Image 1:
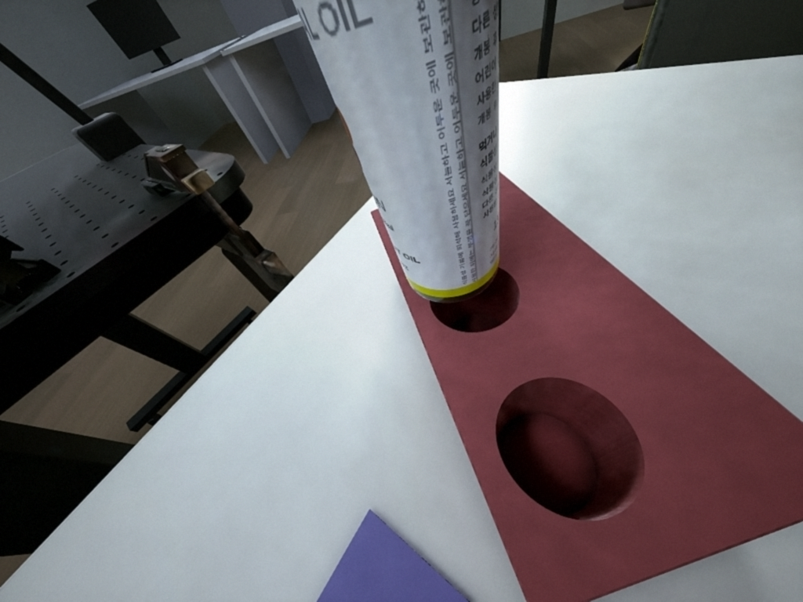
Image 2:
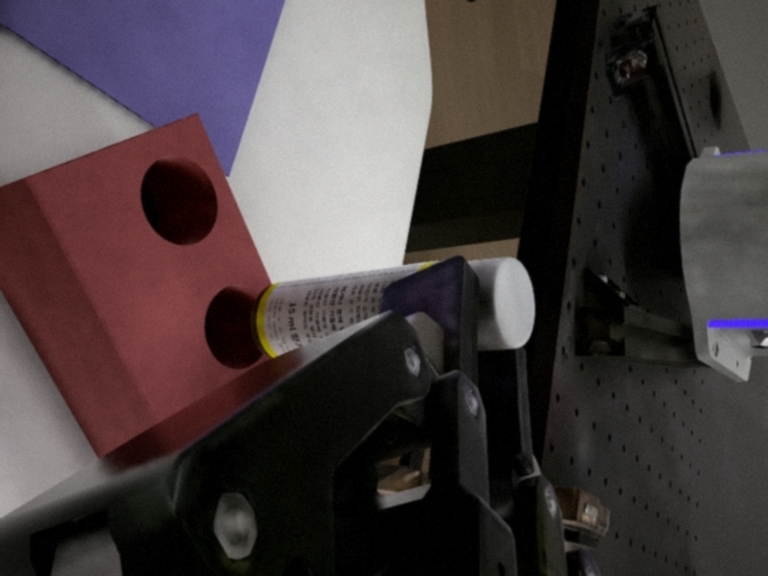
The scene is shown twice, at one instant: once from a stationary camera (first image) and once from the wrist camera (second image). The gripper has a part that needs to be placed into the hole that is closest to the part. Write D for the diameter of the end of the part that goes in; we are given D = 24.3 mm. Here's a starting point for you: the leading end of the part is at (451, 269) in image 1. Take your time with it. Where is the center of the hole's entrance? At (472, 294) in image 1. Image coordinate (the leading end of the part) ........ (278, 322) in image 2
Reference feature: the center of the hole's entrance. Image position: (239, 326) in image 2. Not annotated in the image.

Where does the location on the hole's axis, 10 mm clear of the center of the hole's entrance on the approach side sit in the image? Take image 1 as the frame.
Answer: (470, 272)
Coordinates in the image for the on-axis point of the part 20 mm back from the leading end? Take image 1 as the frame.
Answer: (439, 205)
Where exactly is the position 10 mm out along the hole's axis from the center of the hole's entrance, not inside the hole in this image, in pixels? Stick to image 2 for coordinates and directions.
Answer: (261, 325)
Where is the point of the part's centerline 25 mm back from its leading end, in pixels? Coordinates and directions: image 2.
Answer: (342, 317)
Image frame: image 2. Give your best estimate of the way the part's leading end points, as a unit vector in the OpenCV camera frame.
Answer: [-0.79, 0.08, 0.60]
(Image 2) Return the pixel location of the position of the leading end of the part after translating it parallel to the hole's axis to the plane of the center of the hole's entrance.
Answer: (251, 324)
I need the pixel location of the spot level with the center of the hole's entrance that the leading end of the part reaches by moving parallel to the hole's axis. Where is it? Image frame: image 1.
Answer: (455, 296)
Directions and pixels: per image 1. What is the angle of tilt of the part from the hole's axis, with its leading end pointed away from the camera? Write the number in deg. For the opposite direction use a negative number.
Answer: 0
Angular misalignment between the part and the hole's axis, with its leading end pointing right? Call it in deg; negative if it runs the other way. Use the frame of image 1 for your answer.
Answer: 0
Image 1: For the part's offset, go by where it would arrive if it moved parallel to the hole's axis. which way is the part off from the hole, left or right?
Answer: left
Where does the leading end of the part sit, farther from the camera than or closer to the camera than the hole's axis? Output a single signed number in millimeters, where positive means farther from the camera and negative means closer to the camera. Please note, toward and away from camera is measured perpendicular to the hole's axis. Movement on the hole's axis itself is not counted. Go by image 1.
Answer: +0.2
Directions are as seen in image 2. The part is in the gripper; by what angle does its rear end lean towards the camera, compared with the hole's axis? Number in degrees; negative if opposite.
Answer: 0
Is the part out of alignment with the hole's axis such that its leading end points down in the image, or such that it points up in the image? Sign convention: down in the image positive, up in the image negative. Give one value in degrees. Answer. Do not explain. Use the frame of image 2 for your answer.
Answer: 0
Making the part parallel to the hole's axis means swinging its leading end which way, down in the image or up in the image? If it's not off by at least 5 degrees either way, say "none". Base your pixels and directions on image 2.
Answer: none
